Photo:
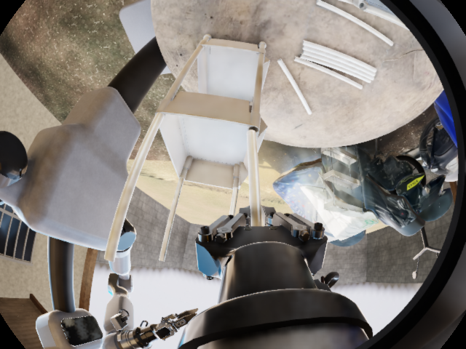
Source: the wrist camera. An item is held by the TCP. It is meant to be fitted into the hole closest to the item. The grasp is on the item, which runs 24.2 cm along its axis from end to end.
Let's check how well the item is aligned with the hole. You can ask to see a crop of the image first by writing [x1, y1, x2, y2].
[210, 100, 310, 200]
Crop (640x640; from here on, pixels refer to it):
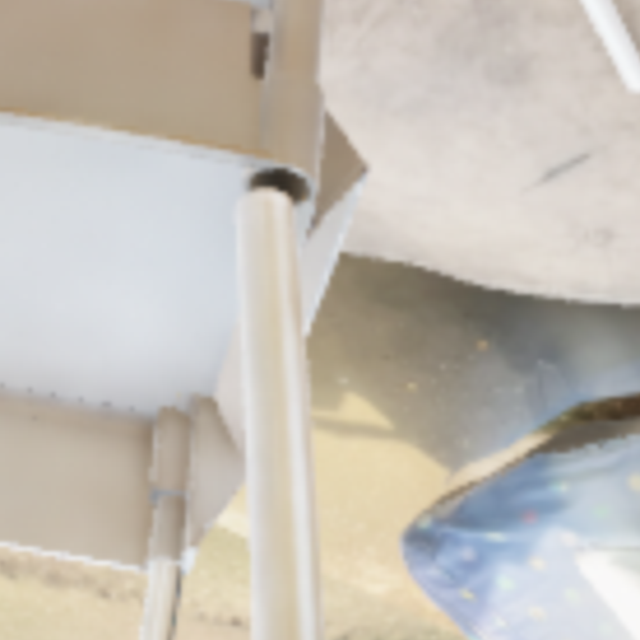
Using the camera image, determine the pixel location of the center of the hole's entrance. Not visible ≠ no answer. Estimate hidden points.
(279, 188)
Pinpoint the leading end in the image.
(264, 207)
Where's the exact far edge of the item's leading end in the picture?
(262, 226)
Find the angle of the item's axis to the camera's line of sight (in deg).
50°
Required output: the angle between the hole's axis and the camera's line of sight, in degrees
50°
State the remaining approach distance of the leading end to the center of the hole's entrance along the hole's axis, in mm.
4 mm
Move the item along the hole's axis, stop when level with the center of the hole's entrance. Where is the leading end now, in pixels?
(265, 196)
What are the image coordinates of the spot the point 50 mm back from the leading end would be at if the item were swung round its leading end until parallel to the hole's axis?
(241, 383)
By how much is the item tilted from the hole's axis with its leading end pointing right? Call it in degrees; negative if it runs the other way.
-9
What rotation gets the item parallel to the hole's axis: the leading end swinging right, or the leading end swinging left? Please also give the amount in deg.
right, 9°
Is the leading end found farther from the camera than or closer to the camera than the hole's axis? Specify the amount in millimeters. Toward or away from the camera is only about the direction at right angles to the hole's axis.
farther, 3 mm
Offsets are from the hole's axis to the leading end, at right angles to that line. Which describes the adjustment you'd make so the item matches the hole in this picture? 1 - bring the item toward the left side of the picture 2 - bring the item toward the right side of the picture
2
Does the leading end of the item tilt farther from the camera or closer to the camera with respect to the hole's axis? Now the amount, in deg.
farther, 1°
